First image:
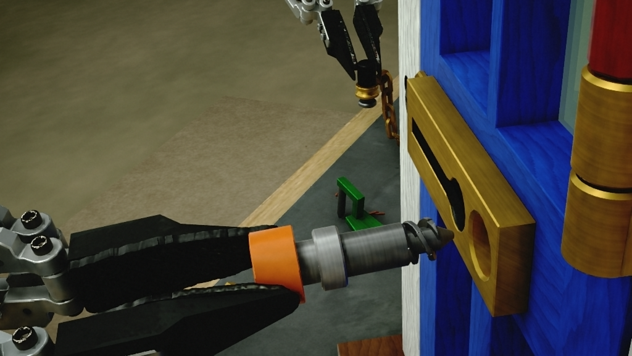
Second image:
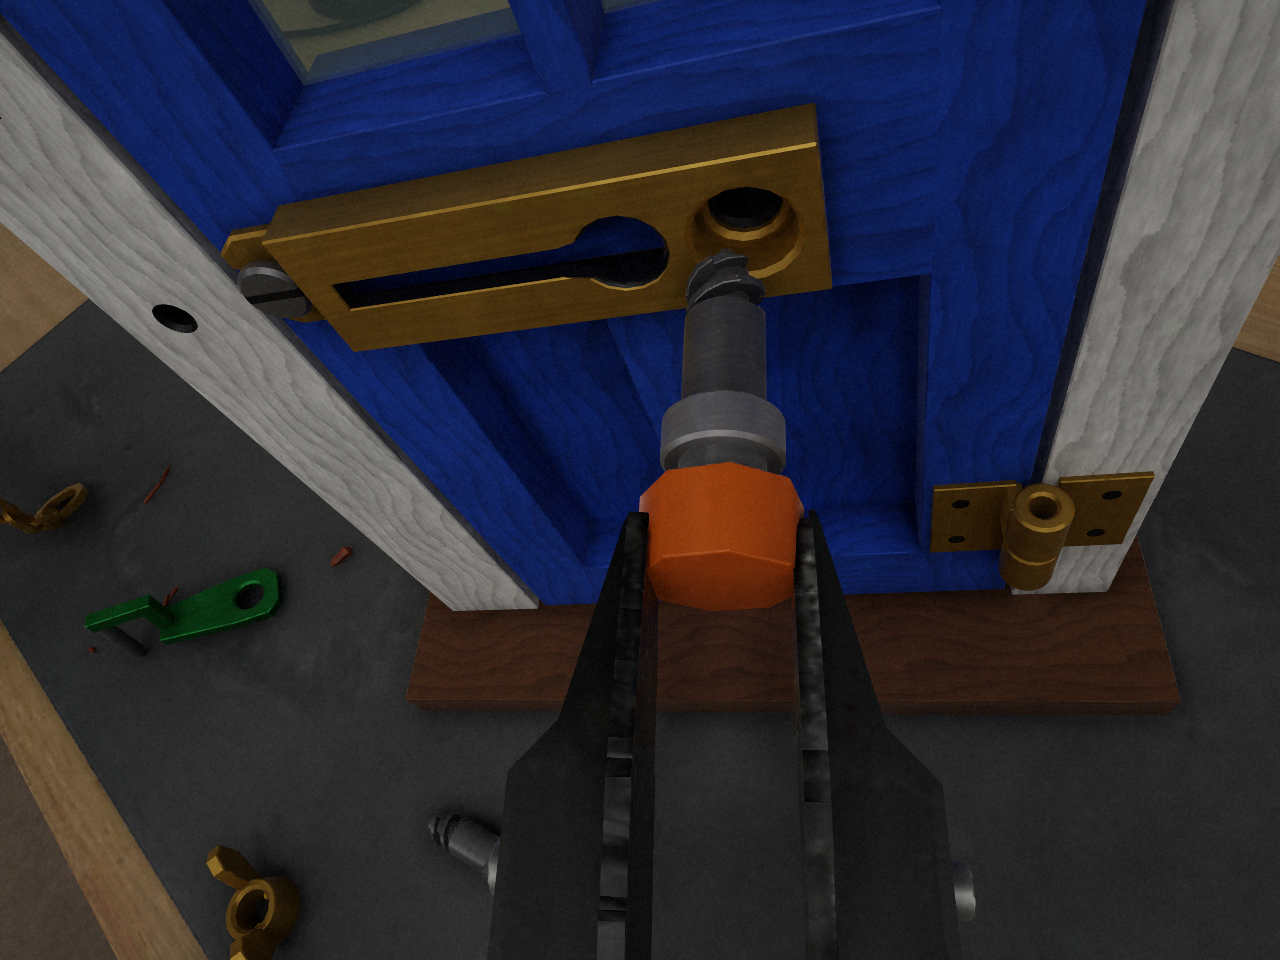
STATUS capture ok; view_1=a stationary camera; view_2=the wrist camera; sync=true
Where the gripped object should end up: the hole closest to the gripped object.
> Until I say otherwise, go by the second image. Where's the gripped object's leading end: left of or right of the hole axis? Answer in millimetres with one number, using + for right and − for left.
-2.8

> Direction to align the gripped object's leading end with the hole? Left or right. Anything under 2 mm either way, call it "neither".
Right

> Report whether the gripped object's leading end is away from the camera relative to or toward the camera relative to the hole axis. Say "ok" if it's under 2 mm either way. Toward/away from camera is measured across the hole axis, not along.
Toward

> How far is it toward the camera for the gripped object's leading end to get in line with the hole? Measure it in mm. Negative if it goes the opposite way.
-2.7

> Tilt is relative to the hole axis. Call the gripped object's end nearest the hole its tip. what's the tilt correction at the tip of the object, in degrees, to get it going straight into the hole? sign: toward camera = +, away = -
-3.7°

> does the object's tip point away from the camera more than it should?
no

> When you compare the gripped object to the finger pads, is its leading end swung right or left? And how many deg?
0.9° right

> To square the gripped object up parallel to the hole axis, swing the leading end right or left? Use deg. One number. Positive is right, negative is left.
0.5
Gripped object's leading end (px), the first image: (453,234)
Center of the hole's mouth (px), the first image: (480,245)
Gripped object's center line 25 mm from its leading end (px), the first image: (364,251)
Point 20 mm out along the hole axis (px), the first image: (409,255)
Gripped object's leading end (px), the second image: (726,252)
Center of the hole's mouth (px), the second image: (744,234)
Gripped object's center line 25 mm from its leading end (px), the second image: (723,384)
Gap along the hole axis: 6.9 mm
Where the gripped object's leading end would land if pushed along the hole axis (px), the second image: (727,221)
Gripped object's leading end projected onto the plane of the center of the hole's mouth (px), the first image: (478,231)

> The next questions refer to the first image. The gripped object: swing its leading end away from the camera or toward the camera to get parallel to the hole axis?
Away

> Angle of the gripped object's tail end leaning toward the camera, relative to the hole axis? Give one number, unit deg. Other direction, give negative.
-2.4
